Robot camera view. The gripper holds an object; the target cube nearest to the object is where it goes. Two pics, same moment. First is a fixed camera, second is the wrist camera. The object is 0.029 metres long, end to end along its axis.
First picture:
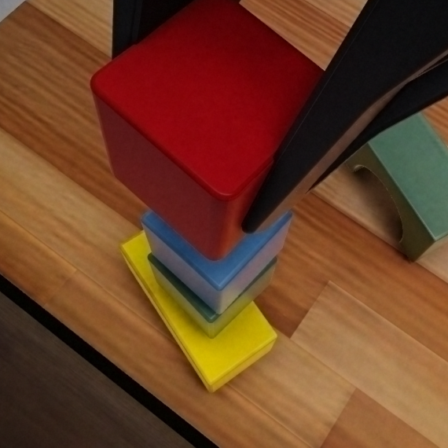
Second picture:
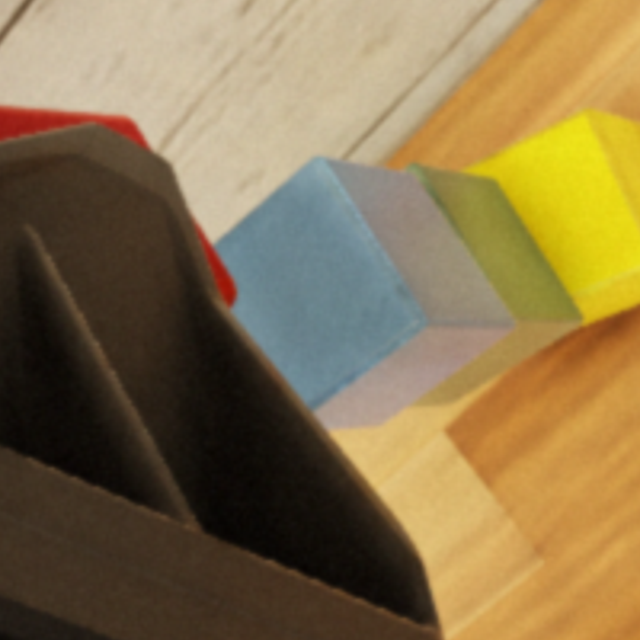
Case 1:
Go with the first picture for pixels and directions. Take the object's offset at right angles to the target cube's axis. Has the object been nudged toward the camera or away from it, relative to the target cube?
Toward it
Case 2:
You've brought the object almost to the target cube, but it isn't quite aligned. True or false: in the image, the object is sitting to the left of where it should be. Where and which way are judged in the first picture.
True
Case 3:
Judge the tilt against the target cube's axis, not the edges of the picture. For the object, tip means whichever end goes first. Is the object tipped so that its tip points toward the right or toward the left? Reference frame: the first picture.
Its tip points toward the left.
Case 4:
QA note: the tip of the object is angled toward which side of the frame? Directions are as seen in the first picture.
Left
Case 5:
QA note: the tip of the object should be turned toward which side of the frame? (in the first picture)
Right
